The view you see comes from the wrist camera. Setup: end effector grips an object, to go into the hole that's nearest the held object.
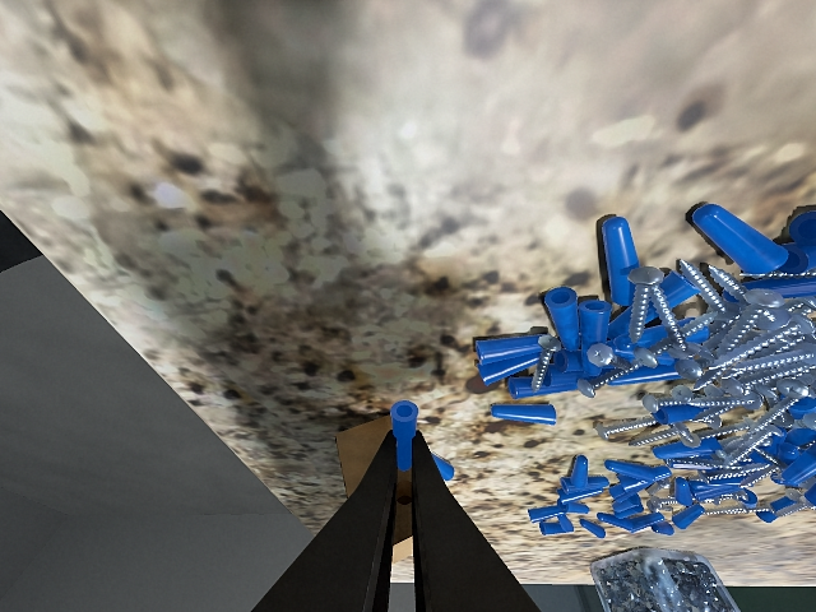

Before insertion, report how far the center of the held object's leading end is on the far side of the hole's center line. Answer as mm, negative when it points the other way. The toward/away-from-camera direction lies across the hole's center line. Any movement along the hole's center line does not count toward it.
3.0

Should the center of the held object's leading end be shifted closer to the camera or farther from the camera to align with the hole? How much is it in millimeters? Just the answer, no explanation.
closer, 3.0 mm

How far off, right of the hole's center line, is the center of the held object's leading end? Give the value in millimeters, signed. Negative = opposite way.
-0.3

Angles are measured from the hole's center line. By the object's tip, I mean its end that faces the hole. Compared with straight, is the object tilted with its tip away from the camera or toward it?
It's tilted with its tip toward the camera.

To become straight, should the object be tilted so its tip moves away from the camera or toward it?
It should be tilted so its tip moves away from the camera.

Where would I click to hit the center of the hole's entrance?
(404,492)

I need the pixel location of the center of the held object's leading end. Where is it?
(404,466)

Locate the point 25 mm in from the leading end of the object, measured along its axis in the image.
(404,417)

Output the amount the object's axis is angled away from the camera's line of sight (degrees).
35°

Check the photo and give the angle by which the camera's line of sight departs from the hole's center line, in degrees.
19°

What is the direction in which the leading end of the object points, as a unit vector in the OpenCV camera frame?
[-0.01, 0.90, 0.43]

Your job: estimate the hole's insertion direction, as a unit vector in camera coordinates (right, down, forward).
[-0.01, 0.79, 0.61]

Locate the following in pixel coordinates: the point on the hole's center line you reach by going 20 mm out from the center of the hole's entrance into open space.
(405,470)

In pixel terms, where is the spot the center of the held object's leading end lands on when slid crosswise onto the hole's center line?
(405,474)

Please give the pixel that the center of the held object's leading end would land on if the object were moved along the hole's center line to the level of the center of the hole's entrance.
(404,483)
